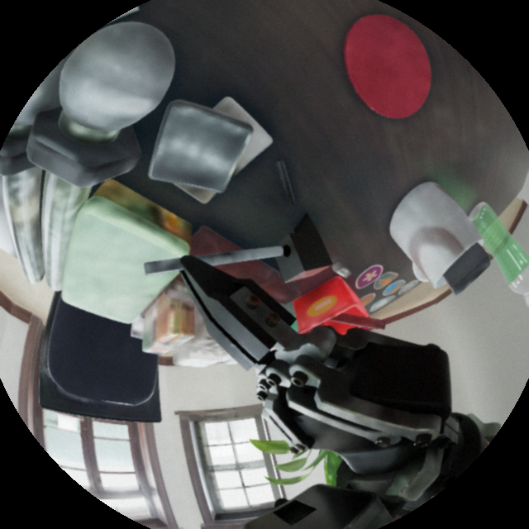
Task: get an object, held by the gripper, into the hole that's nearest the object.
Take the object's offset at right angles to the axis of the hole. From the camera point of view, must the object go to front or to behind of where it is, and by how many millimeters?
To behind, 4 mm
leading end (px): (280, 250)
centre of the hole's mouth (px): (286, 250)
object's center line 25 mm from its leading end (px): (248, 254)
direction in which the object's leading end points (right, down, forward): [0.81, -0.13, 0.58]
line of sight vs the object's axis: 50 degrees
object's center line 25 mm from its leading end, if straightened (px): (248, 254)
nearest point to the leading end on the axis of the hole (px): (277, 251)
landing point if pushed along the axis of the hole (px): (290, 249)
